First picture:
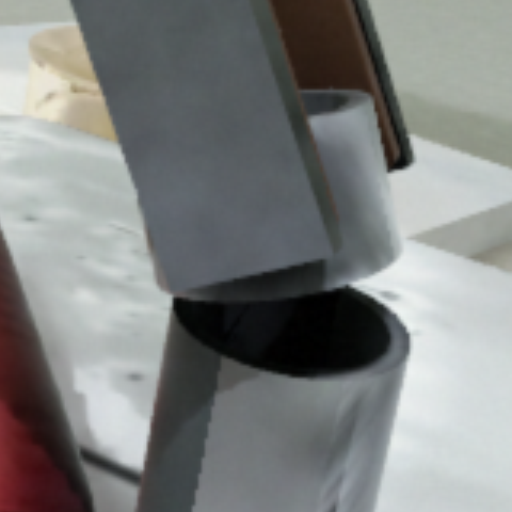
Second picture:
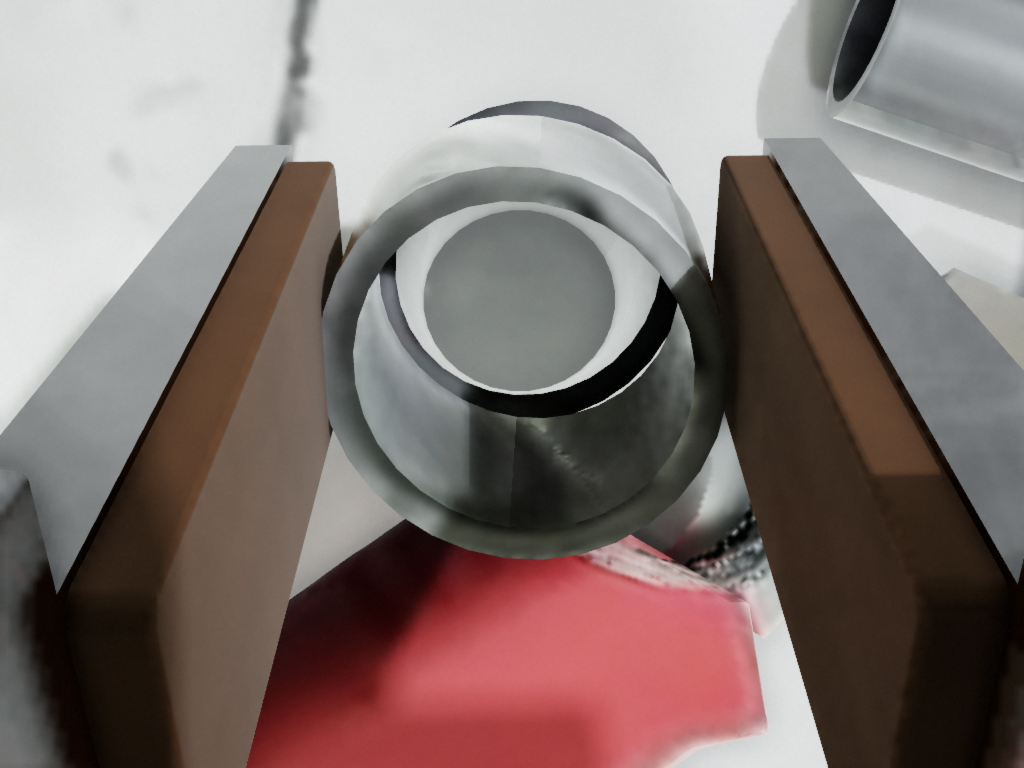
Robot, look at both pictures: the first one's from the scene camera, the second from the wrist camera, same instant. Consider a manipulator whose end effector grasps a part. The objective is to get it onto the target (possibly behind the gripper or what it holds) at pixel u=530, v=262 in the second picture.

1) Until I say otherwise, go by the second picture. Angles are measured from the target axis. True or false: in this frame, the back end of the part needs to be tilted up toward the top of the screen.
True

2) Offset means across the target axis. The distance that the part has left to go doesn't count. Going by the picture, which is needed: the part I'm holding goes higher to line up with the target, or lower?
higher

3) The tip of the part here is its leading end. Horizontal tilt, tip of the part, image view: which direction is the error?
Right
